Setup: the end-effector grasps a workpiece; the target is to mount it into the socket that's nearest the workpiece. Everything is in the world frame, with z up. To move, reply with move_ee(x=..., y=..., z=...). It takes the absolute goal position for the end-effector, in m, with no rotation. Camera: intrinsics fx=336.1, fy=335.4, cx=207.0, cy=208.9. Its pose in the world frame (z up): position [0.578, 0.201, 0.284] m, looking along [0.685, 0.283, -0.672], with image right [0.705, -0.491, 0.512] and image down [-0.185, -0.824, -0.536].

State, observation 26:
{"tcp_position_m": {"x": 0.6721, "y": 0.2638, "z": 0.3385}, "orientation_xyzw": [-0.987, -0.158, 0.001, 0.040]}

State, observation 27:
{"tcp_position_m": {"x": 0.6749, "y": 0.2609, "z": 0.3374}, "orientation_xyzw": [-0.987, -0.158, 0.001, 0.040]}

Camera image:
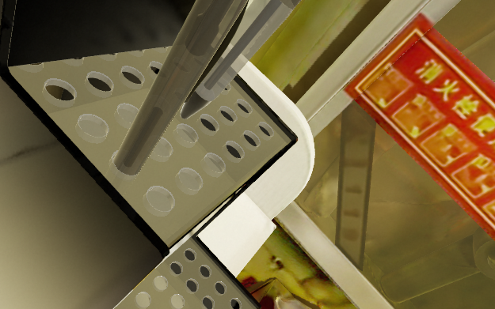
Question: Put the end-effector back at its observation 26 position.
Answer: move_ee(x=0.6721, y=0.2638, z=0.3385)
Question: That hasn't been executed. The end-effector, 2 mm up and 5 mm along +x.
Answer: move_ee(x=0.6799, y=0.2609, z=0.3394)
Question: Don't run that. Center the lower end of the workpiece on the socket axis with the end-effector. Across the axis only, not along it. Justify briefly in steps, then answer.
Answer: Now at {"x": 0.6749, "y": 0.2609, "z": 0.3374}
Move by {"x": -0.0038, "y": -0.0014, "z": 0.0000}
x: 0.6749 - 0.0038 = 0.6711
y: 0.2609 - 0.0014 = 0.2595
z: 0.3374 + 0.0000 = 0.3374
Final answer: move_ee(x=0.6711, y=0.2595, z=0.3374)
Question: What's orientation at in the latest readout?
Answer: [-0.987, -0.158, 0.001, 0.040]
